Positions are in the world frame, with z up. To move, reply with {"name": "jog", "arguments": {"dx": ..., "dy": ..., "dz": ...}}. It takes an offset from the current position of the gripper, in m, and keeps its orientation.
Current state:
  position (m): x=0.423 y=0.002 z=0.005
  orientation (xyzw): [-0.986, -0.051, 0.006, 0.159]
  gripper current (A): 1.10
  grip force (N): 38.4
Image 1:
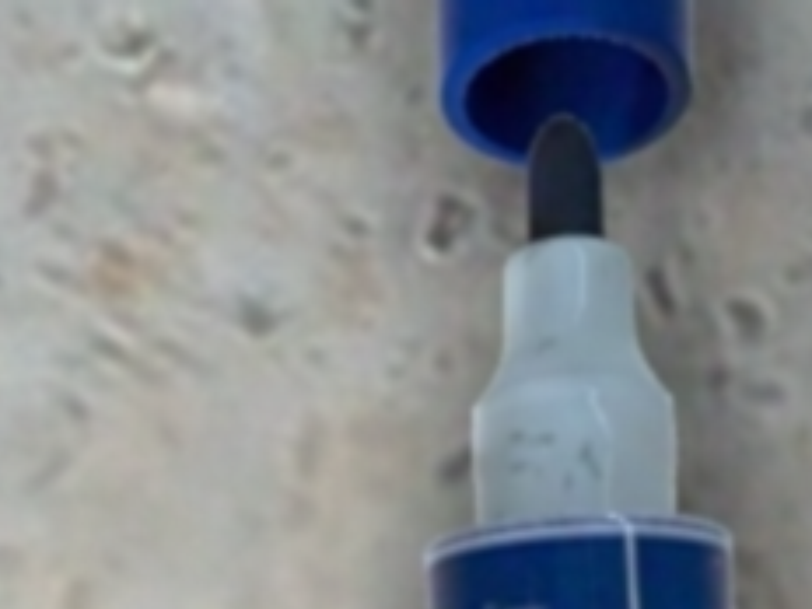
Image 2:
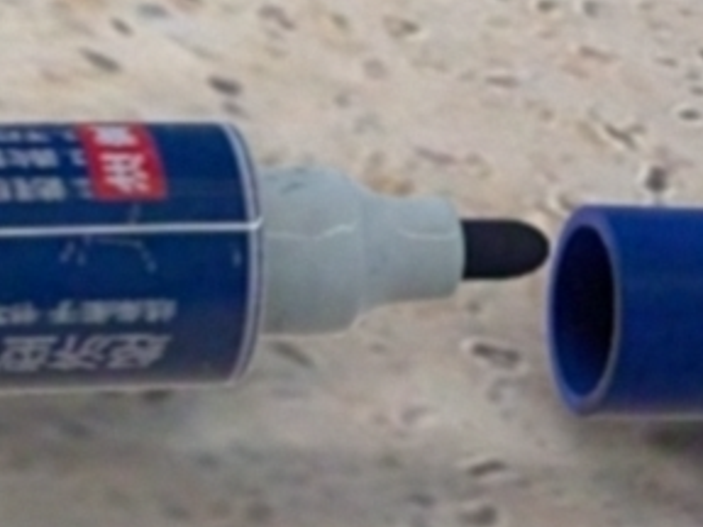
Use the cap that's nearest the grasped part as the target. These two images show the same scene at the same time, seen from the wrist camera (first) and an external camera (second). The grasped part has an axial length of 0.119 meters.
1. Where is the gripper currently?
x=0.423 y=0.002 z=0.005
